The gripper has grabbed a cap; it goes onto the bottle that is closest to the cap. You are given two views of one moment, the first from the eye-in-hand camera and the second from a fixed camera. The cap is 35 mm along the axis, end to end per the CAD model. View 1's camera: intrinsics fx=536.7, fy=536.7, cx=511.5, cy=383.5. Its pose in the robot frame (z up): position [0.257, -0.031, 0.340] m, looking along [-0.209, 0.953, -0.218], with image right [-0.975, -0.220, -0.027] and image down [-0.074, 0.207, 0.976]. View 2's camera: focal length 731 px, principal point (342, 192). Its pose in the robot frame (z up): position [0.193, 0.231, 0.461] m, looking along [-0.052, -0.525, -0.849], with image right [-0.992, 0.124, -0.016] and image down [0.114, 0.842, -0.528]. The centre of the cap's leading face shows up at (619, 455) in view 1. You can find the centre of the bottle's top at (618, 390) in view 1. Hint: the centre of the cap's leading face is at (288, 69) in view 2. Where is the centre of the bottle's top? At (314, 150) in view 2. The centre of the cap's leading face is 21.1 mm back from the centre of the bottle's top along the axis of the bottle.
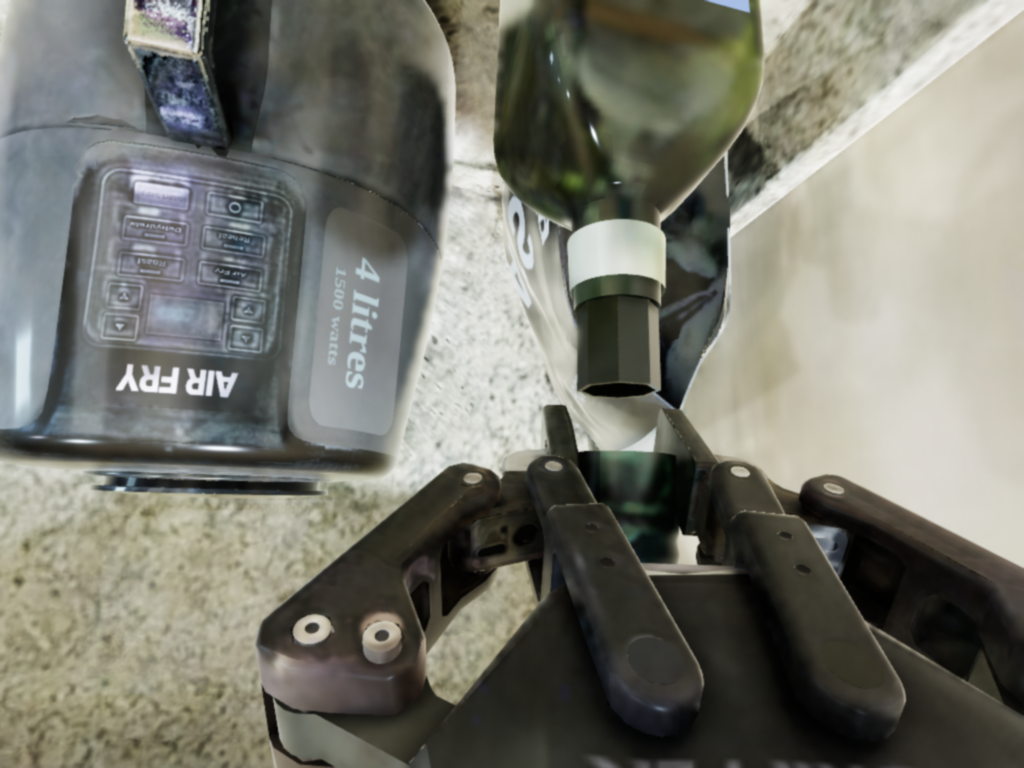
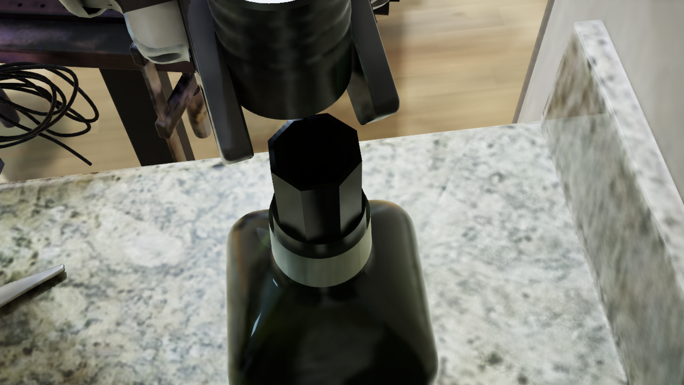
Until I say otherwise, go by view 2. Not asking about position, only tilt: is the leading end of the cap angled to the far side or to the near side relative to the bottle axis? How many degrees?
0 degrees
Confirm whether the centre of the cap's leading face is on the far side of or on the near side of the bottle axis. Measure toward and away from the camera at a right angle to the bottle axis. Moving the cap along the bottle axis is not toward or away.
far side
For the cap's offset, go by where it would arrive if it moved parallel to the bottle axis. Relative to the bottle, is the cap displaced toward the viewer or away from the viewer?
Away from the viewer
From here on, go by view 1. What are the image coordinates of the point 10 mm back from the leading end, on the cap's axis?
(620, 491)
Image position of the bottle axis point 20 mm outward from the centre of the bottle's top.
(619, 455)
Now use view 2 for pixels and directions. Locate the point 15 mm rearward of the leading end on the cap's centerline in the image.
(283, 24)
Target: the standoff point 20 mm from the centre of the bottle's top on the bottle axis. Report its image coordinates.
(310, 102)
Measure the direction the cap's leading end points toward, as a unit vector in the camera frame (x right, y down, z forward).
[0.02, 0.52, 0.85]
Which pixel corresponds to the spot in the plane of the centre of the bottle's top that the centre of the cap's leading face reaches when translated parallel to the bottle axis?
(294, 122)
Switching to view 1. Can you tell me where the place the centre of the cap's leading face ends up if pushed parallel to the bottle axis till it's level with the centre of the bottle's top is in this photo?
(618, 382)
